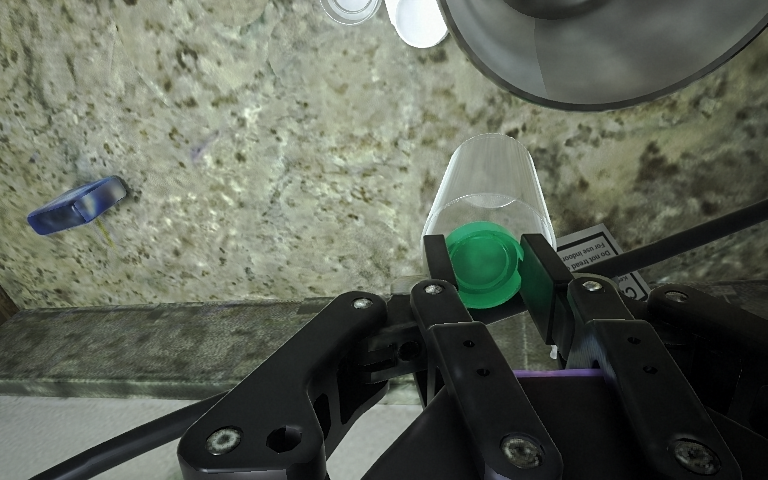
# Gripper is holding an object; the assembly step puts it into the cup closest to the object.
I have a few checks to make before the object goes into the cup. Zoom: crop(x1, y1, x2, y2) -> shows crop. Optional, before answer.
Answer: crop(320, 90, 580, 350)
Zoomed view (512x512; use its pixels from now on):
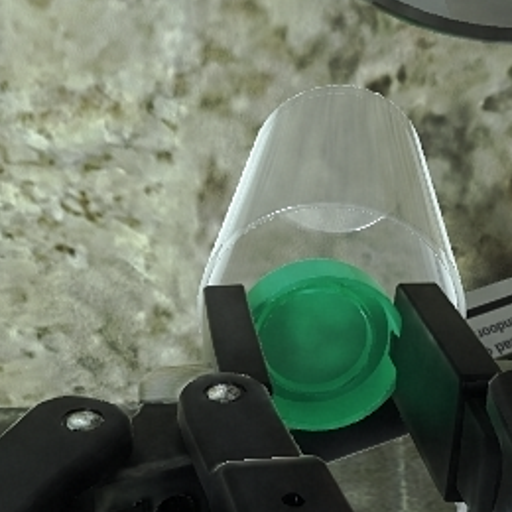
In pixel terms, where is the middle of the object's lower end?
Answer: (312, 333)
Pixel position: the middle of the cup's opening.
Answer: (327, 319)
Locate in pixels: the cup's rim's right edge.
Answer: (457, 327)
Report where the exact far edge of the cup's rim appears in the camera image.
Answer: (320, 416)
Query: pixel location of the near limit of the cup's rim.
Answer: (334, 208)
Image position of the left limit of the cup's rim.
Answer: (203, 311)
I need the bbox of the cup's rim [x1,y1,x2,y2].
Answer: [204, 208, 457, 416]
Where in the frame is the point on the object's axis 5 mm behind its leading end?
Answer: (317, 345)
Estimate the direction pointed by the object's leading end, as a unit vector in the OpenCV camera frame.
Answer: [0.01, -0.38, 0.92]
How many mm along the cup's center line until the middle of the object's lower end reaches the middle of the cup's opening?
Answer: 16.3 mm
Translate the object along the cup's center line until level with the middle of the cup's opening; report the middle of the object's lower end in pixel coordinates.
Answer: (315, 287)
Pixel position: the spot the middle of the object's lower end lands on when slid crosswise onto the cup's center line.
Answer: (324, 367)
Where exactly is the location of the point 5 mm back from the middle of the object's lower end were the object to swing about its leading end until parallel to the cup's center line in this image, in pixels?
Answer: (311, 349)
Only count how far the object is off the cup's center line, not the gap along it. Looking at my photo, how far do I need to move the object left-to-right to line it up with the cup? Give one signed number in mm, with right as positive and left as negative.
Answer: +2.6 mm
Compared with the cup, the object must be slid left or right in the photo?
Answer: Right
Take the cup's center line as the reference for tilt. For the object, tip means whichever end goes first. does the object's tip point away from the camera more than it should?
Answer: yes
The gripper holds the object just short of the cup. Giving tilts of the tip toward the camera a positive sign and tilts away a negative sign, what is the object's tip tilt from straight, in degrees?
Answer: -9.9°
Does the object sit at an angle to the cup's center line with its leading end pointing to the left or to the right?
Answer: Left
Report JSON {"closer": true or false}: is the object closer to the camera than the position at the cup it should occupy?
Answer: {"closer": true}
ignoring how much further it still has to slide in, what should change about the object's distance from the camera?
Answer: make it farther
